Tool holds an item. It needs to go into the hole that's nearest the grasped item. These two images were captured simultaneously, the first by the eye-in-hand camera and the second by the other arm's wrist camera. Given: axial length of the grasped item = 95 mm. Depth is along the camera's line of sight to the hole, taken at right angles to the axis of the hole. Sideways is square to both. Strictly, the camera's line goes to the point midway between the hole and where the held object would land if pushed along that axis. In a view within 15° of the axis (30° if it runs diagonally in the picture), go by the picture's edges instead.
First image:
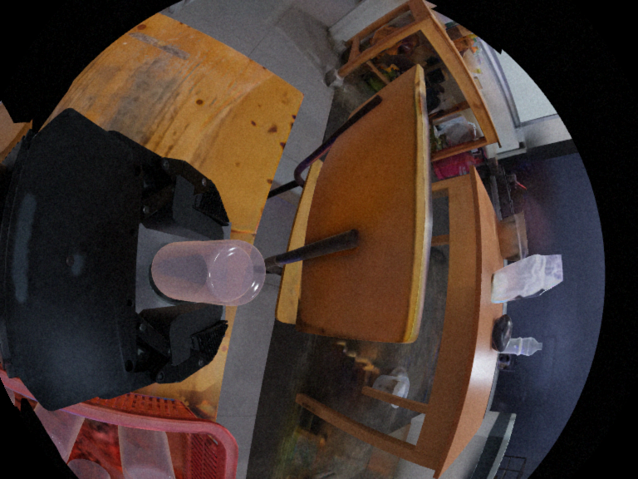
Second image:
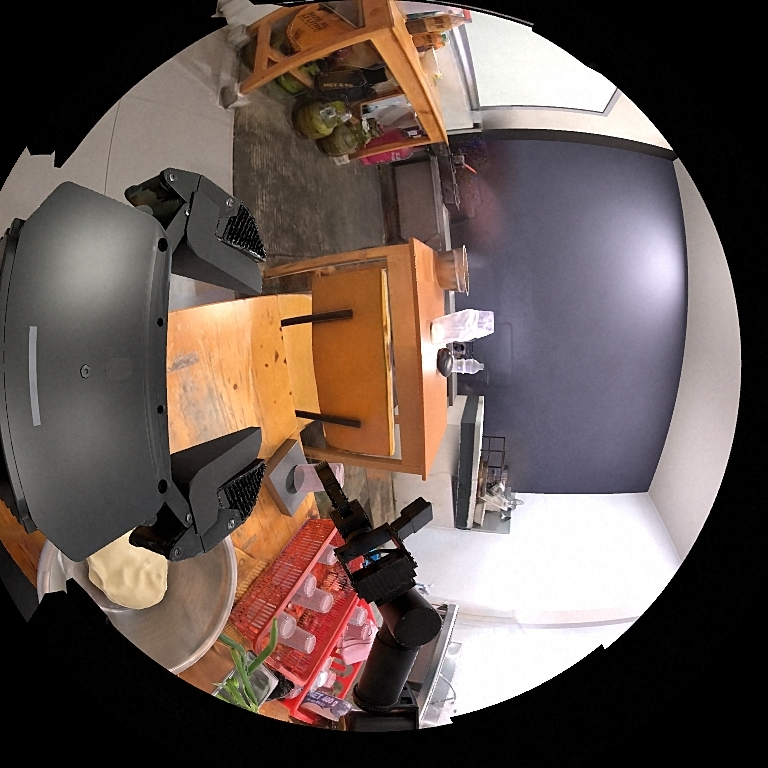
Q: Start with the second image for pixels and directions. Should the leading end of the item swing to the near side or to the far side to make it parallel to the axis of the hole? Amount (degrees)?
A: Far side, 11.4 deg
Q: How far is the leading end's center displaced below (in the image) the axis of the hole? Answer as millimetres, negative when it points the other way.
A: -3.5
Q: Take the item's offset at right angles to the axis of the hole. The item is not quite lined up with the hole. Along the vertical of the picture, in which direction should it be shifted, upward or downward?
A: Downward
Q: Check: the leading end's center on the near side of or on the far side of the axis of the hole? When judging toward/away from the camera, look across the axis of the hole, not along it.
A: Near side
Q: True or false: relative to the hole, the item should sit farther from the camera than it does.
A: True
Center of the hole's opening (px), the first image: x=180, y=276
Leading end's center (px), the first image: x=181, y=270
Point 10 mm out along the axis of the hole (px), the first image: x=181, y=277
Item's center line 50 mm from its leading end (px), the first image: x=207, y=272
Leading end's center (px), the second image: x=299, y=478
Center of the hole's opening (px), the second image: x=295, y=479
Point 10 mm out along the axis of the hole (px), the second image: x=299, y=480
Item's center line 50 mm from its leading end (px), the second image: x=321, y=477
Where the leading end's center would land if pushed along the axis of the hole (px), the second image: x=294, y=477
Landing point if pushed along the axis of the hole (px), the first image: x=180, y=270
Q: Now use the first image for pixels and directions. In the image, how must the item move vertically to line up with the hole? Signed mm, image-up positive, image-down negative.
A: -6.3 mm
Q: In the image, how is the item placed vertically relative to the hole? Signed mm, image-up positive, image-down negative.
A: +6.3 mm
